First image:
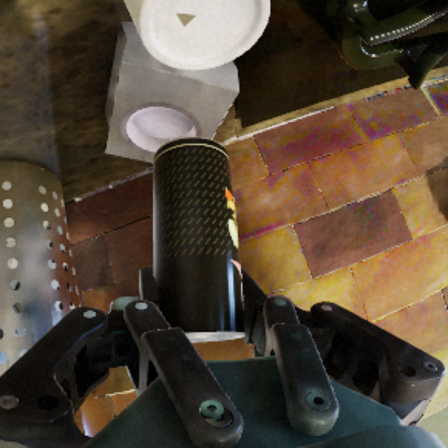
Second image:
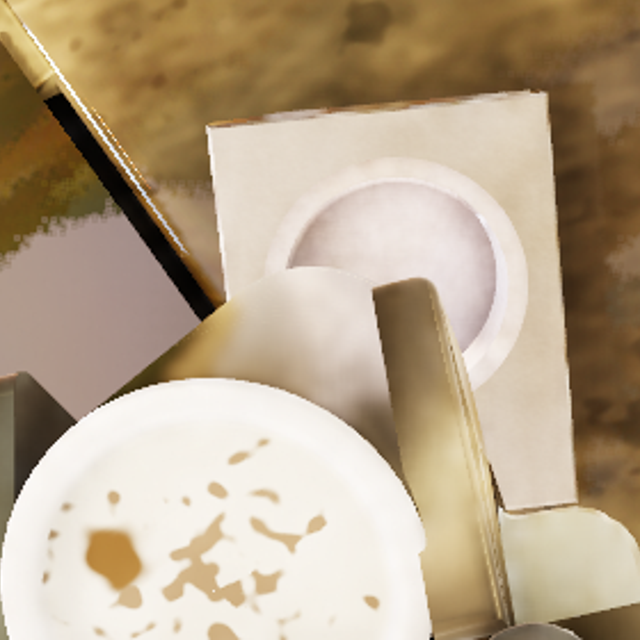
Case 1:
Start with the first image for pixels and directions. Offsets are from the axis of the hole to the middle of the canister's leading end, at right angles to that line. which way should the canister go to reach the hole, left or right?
left

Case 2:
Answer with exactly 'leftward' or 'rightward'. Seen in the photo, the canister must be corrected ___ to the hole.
leftward

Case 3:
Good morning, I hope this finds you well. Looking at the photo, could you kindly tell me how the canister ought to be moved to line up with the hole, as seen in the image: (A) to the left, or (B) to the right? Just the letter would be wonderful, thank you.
A

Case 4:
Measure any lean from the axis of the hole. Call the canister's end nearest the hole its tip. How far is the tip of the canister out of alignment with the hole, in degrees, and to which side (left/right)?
7 degrees, left

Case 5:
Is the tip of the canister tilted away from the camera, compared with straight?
No

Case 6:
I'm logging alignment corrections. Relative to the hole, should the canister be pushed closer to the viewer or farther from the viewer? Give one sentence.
It should be pushed farther from the viewer.

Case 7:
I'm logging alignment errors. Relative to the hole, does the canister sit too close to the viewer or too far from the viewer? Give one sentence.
It sits too close to the viewer.

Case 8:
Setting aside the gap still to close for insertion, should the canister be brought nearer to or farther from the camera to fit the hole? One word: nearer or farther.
farther
